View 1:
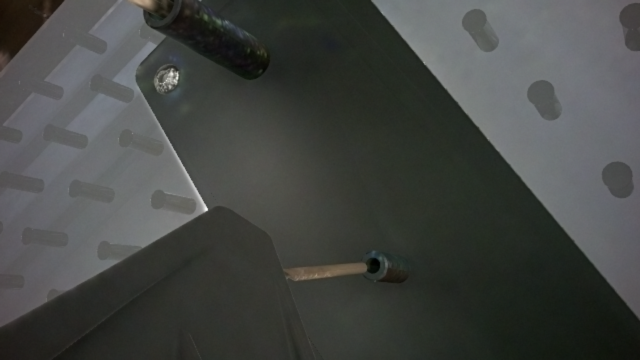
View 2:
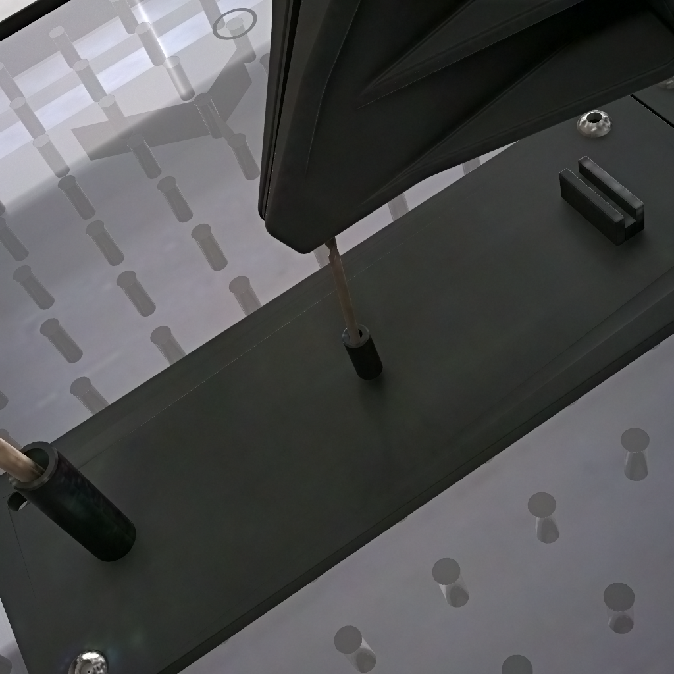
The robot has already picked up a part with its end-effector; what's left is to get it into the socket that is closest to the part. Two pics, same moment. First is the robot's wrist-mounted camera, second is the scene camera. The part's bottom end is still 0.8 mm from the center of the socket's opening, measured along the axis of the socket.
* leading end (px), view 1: (362, 267)
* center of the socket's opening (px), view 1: (372, 265)
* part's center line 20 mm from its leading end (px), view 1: (320, 272)
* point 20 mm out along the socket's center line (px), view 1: (331, 259)
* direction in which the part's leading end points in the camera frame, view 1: [0.45, 0.08, 0.89]
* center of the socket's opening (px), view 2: (355, 334)
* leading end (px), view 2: (355, 340)
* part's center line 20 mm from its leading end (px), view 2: (342, 287)
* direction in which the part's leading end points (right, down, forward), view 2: [0.16, 0.56, 0.81]
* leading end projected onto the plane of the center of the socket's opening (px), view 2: (356, 342)
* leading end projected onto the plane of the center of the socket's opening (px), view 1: (364, 267)

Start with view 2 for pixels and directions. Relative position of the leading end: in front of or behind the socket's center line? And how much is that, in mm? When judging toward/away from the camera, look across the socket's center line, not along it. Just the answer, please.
2 mm in front

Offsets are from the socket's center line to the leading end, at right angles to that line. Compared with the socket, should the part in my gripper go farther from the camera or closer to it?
It should go farther from the camera.

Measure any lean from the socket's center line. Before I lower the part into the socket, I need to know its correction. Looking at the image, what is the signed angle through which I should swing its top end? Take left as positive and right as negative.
5°

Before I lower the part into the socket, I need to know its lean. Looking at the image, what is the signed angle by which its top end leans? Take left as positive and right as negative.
-5°

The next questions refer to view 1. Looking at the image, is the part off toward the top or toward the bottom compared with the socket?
It's off toward the bottom of the image.

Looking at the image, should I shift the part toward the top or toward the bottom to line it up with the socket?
Shift it toward the top of the image.
